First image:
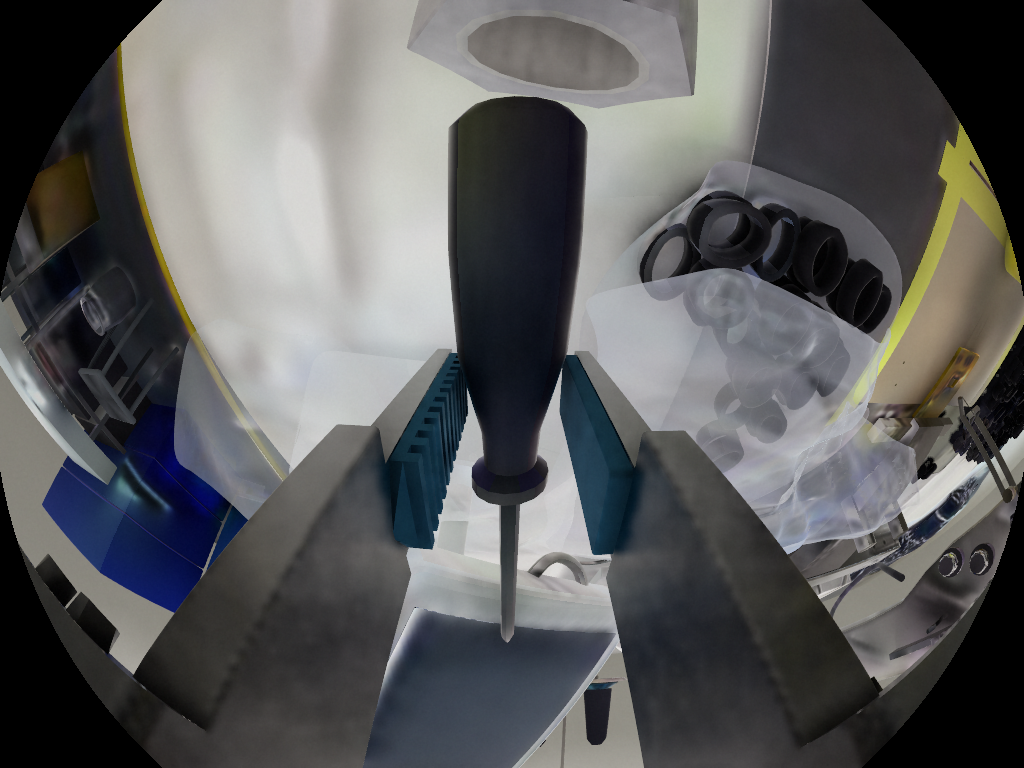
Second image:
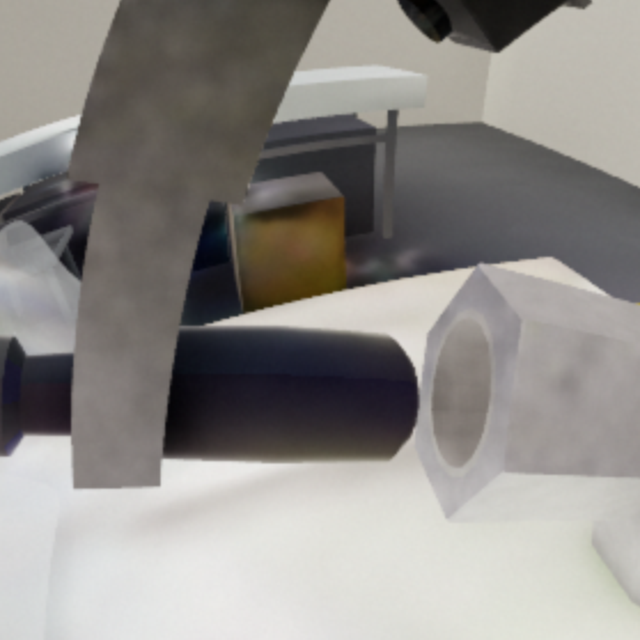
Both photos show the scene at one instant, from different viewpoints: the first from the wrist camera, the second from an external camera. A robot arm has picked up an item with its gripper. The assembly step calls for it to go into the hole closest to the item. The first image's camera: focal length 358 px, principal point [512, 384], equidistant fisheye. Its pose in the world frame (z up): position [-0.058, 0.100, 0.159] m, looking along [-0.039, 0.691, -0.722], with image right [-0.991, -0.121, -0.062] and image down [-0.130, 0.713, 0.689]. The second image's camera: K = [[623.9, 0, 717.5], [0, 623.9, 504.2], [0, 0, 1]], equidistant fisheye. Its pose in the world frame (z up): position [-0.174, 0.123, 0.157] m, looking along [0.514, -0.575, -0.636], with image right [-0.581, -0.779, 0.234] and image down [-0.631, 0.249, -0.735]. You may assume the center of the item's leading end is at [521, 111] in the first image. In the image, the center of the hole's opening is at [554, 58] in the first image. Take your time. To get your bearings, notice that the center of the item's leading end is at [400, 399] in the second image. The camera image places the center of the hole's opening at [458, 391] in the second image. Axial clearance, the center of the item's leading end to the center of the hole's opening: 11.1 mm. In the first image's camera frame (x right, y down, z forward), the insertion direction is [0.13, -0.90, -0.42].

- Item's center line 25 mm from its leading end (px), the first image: [519, 224]
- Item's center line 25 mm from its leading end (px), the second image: [295, 396]
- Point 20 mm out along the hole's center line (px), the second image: [373, 382]
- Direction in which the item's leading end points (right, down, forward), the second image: [0.58, -0.06, 0.81]
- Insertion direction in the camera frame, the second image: [0.66, 0.00, 0.75]
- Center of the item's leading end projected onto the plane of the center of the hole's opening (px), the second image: [444, 403]
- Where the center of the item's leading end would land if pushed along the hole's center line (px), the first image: [528, 66]
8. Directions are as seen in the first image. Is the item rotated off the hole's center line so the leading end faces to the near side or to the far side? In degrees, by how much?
1 deg to the far side
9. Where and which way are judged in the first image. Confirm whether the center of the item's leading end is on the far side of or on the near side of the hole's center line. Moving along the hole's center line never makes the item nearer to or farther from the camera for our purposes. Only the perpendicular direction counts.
Far side
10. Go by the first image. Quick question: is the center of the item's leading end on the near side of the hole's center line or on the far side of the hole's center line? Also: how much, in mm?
6 mm to the far side
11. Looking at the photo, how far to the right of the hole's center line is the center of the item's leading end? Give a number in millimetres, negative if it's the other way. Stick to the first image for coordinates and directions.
-5
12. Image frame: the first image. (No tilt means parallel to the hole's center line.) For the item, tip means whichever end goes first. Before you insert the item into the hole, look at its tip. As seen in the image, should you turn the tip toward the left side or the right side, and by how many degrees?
The right side, 7 degrees
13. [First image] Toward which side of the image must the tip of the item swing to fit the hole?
Right
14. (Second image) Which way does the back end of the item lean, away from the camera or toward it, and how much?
Toward the camera, 6 degrees.
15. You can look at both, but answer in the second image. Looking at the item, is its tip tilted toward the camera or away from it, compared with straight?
away
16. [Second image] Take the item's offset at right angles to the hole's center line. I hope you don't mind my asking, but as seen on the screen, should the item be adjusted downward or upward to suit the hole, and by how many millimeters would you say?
Upward, 3 mm
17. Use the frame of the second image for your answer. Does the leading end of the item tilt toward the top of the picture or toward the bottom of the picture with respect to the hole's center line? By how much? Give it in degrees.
3 deg up
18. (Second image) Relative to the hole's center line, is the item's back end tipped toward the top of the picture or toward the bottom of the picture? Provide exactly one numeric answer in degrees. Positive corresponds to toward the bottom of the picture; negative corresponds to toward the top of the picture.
3
